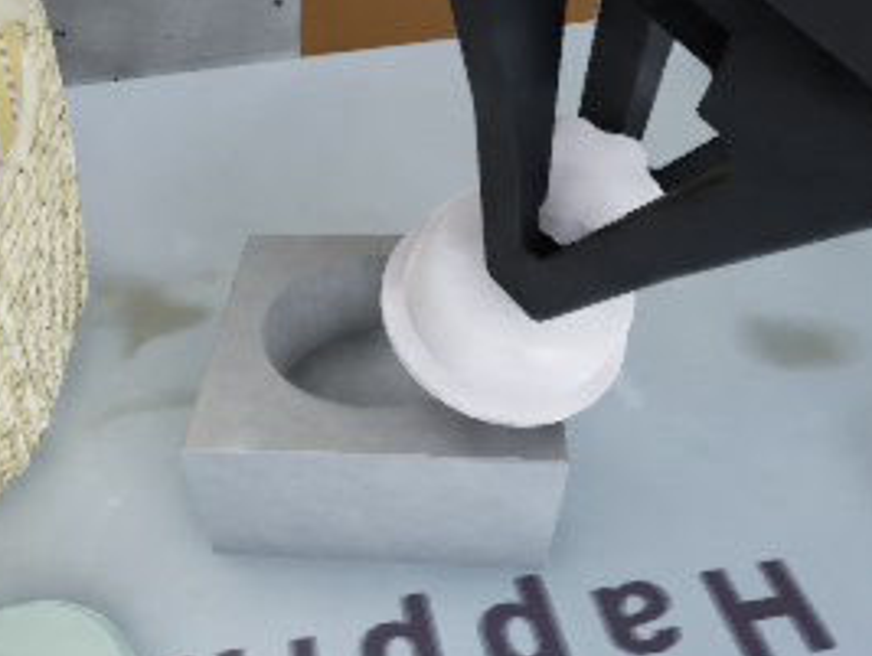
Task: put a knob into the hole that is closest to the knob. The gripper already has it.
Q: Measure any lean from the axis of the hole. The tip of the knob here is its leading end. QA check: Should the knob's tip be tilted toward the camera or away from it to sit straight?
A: The tip should be tilted 16° toward the camera.

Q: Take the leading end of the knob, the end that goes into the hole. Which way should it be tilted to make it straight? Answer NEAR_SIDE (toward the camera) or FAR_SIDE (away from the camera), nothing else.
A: NEAR_SIDE

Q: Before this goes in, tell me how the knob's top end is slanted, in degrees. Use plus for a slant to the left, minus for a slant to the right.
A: -14°

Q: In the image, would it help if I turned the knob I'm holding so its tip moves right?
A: Yes

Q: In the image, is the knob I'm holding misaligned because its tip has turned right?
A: No

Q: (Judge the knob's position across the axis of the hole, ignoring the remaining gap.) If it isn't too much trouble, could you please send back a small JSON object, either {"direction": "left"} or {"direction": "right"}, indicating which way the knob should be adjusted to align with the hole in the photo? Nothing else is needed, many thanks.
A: {"direction": "left"}

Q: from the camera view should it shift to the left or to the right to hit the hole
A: to the left

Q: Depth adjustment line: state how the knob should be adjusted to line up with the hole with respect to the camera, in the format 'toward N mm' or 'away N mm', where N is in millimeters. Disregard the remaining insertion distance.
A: away 14 mm

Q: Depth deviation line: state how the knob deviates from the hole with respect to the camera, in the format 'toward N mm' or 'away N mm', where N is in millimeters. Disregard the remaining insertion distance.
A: toward 14 mm
